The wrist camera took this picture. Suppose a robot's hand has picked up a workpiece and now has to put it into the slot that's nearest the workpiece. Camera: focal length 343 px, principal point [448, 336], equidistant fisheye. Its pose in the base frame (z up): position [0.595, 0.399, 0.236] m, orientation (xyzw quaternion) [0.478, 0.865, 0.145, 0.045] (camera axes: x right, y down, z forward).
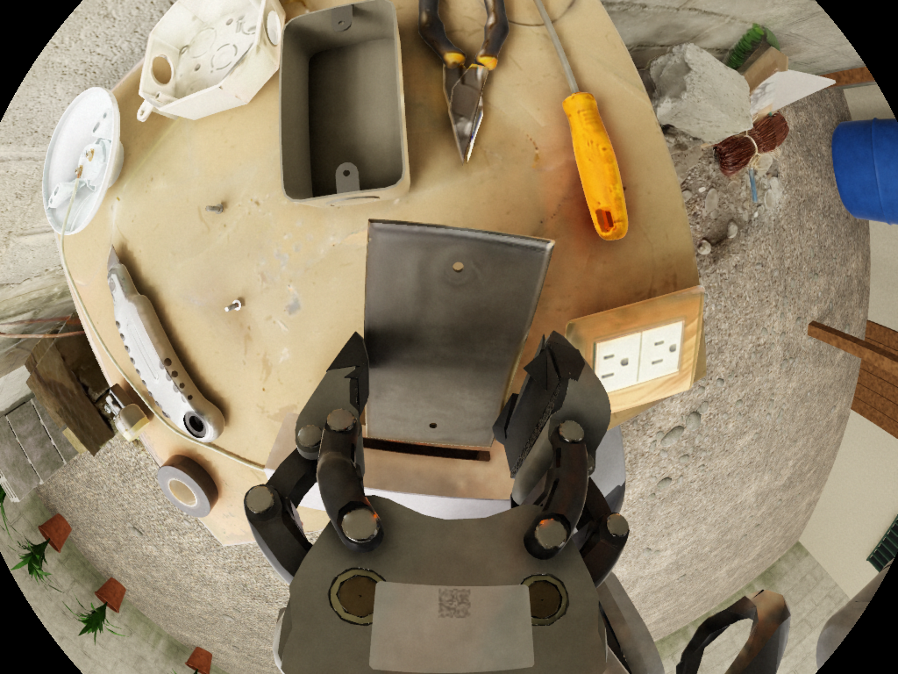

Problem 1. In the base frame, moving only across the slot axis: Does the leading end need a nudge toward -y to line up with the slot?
Yes
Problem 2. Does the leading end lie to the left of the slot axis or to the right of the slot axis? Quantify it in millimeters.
Right, 6.0 mm
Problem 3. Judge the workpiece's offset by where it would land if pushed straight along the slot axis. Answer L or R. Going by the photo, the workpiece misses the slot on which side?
R
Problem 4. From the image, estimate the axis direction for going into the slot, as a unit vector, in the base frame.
[0.88, 0.37, -0.29]
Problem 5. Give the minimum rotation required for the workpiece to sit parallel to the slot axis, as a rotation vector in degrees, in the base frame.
[-1, 1, -2]
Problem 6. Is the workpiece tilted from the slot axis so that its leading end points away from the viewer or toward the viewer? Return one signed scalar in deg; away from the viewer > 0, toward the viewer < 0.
-1
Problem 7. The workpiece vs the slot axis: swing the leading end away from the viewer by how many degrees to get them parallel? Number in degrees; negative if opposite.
1
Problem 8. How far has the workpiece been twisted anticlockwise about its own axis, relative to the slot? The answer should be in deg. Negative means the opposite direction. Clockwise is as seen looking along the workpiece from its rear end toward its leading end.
0
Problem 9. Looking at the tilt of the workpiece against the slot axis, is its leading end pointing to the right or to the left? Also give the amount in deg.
Right, 2 degrees
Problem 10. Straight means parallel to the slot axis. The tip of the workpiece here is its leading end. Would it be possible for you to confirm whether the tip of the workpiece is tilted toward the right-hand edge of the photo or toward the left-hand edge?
It is tilted toward the right-hand edge.
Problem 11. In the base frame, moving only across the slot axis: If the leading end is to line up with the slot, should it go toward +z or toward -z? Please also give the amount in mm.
-z, 0.9 mm
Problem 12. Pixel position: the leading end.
[429, 442]
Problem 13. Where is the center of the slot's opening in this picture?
[416, 449]
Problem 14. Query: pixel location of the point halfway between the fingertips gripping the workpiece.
[442, 354]
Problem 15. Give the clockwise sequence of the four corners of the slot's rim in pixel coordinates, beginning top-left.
[353, 436], [478, 451], [479, 460], [351, 445]
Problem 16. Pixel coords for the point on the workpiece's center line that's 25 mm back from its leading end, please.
[435, 408]
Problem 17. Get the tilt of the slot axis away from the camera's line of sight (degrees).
37 degrees
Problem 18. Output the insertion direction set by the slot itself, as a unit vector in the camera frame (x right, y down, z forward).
[-0.18, 0.82, 0.55]
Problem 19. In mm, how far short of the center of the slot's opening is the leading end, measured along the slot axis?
8.6 mm
